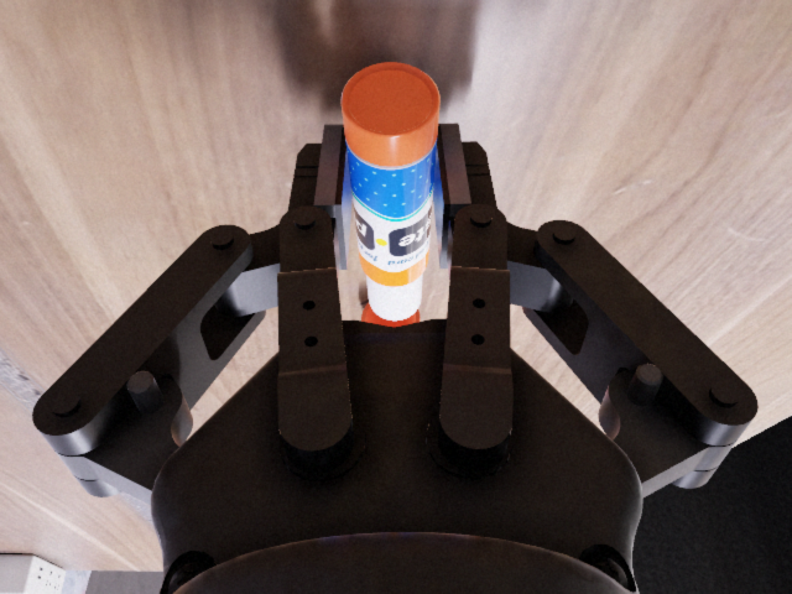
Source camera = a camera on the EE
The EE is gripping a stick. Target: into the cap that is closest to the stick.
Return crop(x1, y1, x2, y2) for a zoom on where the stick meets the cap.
crop(230, 180, 500, 450)
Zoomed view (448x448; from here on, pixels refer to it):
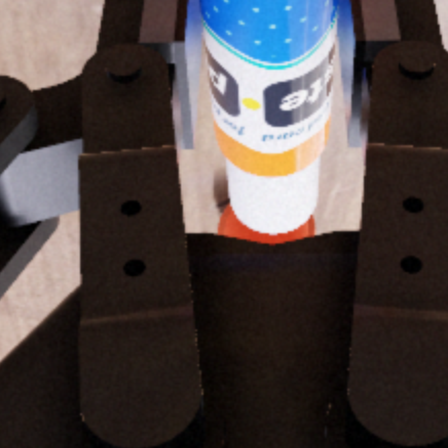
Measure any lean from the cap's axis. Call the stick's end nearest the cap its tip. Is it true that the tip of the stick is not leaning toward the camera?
Yes
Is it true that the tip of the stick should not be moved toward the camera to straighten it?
No
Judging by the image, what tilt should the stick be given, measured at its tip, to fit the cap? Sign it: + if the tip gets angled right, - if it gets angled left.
3°
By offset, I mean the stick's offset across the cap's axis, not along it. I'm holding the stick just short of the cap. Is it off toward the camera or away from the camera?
It's off toward the camera.
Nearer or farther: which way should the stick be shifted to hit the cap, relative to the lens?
Farther
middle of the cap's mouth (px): x=266, y=228
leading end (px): x=273, y=194
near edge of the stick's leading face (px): x=279, y=233
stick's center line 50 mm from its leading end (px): x=271, y=80
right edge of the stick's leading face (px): x=317, y=188
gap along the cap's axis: 24.0 mm
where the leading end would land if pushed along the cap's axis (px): x=280, y=241
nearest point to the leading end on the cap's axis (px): x=258, y=180
